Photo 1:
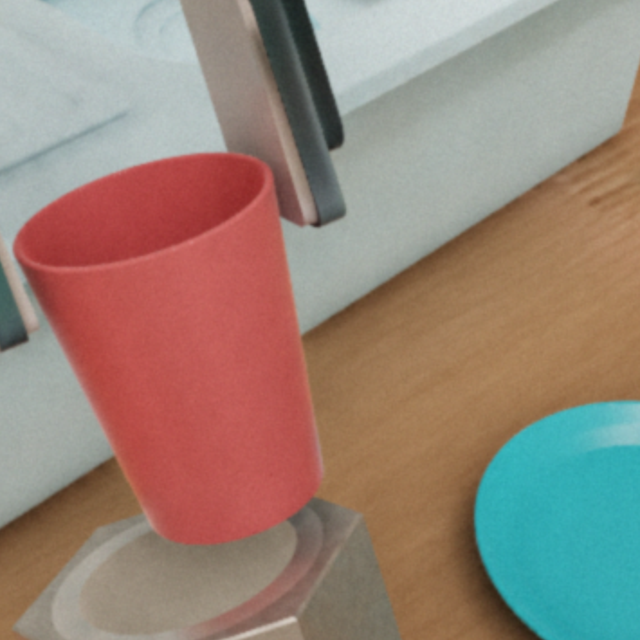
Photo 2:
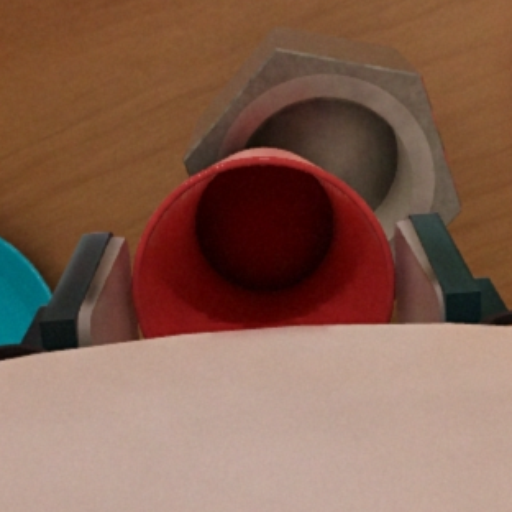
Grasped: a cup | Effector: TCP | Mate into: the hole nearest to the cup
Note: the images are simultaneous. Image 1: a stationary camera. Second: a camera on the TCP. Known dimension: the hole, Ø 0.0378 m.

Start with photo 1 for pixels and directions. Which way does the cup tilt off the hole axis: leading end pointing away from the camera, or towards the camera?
away

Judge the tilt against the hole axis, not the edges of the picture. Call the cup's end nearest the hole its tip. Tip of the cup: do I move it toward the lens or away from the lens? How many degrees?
Toward the lens, 4.7°

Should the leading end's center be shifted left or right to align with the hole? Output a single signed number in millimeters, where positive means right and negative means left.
-12

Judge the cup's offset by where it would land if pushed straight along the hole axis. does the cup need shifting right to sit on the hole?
no

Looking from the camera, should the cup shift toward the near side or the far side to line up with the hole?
Near side
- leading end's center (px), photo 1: (235, 491)
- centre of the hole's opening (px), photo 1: (187, 568)
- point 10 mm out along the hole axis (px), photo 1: (169, 517)
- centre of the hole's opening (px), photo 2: (323, 185)
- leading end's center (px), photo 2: (264, 221)
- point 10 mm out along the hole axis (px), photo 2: (326, 197)
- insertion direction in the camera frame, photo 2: [0.02, -0.32, 0.95]
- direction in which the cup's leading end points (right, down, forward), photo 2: [0.02, -0.24, 0.97]
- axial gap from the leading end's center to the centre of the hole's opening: 7 mm
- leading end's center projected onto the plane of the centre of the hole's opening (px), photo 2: (264, 213)
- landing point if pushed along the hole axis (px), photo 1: (247, 525)
